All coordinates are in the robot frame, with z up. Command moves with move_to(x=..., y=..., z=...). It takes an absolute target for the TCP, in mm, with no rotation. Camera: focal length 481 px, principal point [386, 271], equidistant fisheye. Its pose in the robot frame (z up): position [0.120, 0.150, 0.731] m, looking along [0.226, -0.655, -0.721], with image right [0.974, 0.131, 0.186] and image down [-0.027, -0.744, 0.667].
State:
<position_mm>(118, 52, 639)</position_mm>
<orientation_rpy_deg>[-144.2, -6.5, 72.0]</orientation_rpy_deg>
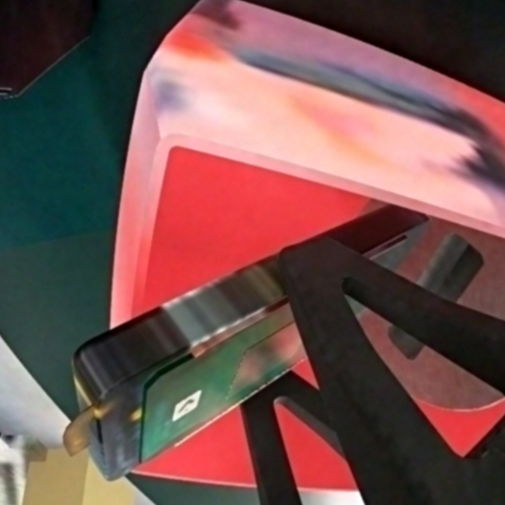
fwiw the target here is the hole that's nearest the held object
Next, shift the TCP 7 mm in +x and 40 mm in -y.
move_to(x=125, y=12, z=639)
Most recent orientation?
[-144.2, -6.5, 72.0]
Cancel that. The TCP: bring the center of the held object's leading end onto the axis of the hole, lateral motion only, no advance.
move_to(x=123, y=37, z=652)
